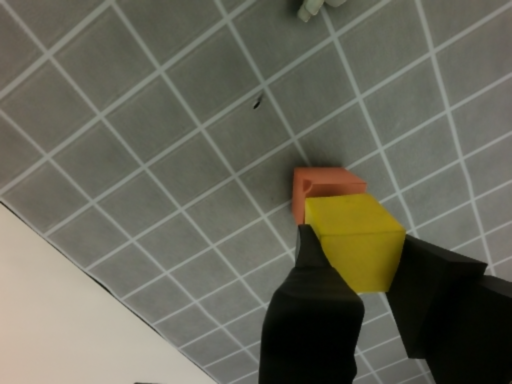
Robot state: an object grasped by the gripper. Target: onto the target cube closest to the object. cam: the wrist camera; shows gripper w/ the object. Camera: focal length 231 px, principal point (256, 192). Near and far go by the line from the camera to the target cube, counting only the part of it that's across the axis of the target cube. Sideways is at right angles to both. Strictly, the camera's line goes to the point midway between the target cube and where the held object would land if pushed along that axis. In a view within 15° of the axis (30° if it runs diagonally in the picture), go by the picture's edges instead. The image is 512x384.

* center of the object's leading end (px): (334, 222)
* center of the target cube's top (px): (333, 211)
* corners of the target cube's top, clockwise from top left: (305, 184), (368, 182), (358, 235), (301, 237)
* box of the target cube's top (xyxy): [301, 182, 368, 237]
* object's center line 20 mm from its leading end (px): (346, 244)
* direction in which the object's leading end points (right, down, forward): [0.04, -0.40, 0.91]
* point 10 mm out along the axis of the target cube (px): (340, 219)
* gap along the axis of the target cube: 8.0 mm
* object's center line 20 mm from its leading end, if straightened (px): (349, 243)
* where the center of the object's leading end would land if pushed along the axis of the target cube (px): (330, 216)
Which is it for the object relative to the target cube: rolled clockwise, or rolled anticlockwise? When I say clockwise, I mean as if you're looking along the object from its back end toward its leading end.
anticlockwise
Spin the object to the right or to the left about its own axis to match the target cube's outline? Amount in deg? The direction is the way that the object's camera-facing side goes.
4° right
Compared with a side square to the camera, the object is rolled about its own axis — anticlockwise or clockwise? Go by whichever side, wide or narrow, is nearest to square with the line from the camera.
clockwise
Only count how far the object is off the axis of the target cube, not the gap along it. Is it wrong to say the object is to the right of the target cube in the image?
Yes
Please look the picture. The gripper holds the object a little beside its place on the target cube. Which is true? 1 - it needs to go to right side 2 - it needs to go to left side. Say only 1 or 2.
1
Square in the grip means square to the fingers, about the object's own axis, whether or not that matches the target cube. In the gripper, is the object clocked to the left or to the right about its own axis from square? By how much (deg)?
6° left
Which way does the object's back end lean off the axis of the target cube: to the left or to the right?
left
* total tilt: 5°
